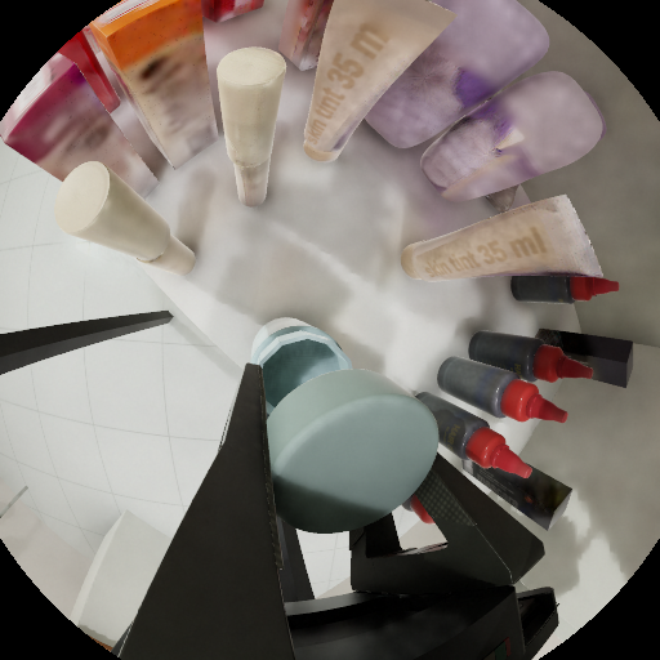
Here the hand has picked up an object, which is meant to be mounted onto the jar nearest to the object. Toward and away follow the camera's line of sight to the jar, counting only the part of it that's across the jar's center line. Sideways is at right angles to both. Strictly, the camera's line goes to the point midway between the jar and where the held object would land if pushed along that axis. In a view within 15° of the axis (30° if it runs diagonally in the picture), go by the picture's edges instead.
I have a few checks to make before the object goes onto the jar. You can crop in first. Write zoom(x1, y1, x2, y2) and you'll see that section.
zoom(190, 310, 490, 610)
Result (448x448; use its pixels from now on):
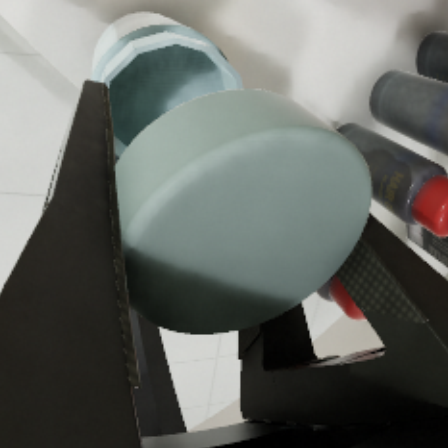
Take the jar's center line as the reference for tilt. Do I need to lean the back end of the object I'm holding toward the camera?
Yes.
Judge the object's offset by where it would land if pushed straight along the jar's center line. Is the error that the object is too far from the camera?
Yes
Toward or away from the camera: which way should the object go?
Toward the camera
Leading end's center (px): (222, 195)
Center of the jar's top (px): (173, 115)
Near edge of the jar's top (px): (135, 48)
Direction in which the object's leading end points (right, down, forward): [-0.34, -0.24, 0.91]
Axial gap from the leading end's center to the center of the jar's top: 27.4 mm
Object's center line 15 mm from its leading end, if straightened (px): (252, 242)
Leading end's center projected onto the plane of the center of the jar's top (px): (189, 140)
